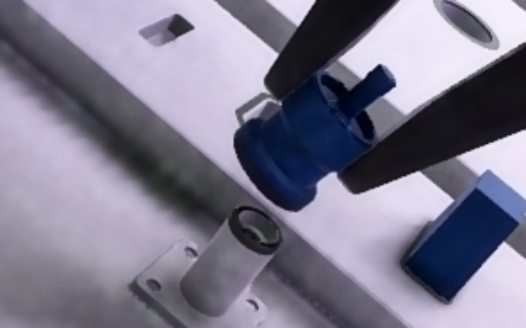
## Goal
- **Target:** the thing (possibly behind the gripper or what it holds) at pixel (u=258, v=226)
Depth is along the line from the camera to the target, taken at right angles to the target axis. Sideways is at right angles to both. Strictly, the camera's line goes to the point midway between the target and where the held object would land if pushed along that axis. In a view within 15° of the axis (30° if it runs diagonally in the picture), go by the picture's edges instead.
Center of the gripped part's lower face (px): (266, 171)
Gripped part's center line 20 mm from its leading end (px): (378, 82)
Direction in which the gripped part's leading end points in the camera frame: [-0.68, 0.52, 0.51]
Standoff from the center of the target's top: 3.7 mm
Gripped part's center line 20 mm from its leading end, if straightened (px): (349, 62)
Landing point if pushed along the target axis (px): (253, 189)
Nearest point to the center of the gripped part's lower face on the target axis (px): (273, 208)
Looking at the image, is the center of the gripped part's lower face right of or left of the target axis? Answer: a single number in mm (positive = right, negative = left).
-3.8
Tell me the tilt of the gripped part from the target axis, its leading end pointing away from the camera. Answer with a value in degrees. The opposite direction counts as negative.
-7
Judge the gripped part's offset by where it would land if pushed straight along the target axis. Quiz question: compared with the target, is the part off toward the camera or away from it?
Away from it
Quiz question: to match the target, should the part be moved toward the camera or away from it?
Toward it
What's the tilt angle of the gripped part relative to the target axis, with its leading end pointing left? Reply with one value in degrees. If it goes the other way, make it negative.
+13
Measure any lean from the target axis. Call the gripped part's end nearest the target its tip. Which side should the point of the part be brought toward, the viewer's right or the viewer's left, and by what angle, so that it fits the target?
The viewer's right, 13°
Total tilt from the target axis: 15°
